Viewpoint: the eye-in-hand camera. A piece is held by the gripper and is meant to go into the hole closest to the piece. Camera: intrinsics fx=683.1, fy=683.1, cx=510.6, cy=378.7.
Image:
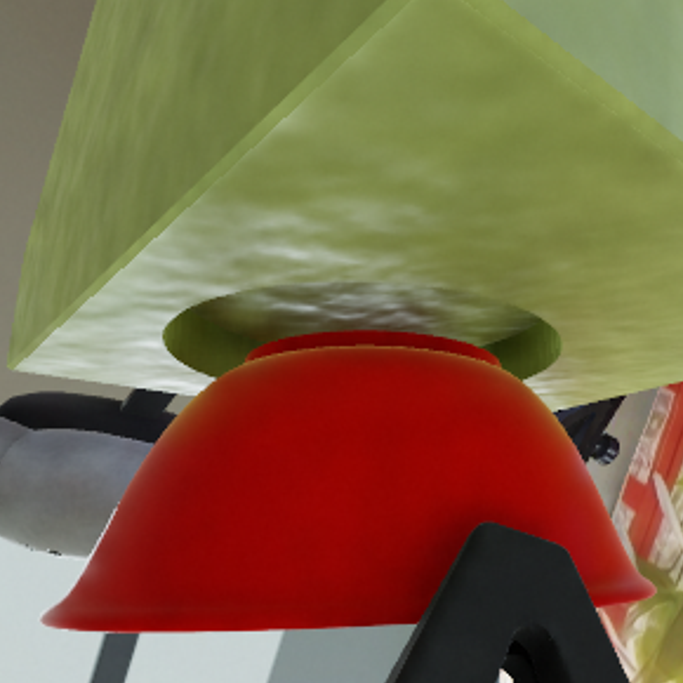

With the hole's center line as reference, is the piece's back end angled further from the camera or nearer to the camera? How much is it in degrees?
Further, 1 degree
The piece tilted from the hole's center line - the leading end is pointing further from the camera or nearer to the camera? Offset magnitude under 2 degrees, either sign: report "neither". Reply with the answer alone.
neither
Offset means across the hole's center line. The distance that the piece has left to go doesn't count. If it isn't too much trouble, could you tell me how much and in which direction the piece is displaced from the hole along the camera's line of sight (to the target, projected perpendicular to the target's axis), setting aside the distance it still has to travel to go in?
7 mm away from the camera
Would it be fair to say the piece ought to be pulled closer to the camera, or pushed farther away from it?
pulled
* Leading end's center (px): (377, 370)
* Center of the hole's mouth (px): (373, 357)
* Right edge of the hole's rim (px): (556, 360)
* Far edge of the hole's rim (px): (373, 401)
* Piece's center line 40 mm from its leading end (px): (374, 559)
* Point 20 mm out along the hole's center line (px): (372, 451)
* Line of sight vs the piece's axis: 75 degrees
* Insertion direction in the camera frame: [-0.04, -0.96, 0.26]
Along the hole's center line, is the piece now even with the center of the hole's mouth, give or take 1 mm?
Yes
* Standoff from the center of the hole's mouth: 1 mm
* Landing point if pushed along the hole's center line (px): (377, 366)
